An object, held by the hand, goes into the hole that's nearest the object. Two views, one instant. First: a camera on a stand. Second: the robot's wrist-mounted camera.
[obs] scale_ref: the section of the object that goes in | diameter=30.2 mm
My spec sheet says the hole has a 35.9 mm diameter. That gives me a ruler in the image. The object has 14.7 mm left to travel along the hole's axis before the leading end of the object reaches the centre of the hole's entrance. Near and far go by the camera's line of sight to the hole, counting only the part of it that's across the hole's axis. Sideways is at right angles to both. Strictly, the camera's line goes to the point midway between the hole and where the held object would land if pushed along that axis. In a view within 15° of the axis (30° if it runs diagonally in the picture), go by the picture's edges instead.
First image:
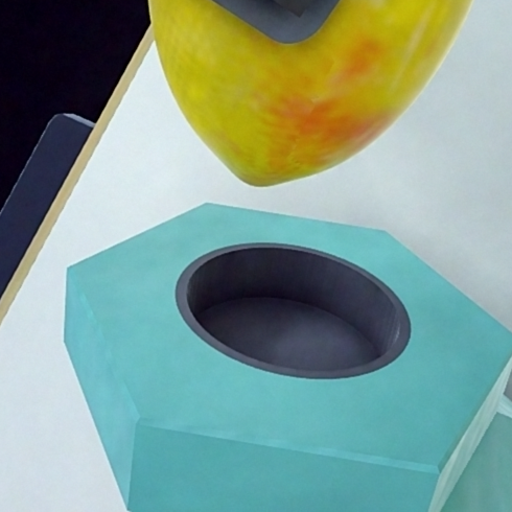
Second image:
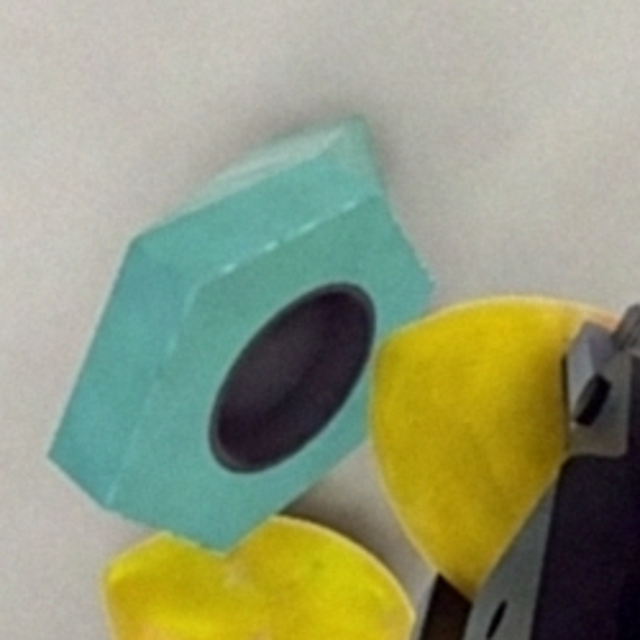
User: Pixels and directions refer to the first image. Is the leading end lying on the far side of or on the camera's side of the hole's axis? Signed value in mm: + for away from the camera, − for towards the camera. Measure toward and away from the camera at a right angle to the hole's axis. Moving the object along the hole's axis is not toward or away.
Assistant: 11.4

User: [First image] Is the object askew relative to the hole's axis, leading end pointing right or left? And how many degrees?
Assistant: 6° left

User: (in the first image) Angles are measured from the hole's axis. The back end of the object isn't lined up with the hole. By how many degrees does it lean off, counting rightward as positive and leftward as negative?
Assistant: +6°

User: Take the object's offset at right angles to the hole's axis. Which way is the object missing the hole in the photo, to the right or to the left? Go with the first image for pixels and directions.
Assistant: It's missing it to the left.

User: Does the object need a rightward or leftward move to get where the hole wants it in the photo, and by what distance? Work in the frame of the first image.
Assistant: Rightward, 9.9 mm
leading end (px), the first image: (253, 184)
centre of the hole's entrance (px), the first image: (292, 300)
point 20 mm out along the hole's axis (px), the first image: (313, 192)
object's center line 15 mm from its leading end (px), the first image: (274, 103)
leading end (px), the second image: (382, 345)
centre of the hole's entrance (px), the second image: (300, 378)
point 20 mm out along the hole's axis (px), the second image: (379, 435)
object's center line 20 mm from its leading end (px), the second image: (475, 407)
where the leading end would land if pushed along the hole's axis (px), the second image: (322, 306)
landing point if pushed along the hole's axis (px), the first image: (242, 257)

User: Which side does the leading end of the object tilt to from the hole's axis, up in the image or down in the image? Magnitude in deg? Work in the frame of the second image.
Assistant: 0°

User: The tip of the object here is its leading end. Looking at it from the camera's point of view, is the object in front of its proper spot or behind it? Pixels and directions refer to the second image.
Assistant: front

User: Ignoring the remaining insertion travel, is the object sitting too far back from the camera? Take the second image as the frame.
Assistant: No.

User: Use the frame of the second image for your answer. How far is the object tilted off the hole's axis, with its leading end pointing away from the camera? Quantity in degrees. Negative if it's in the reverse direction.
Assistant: -6
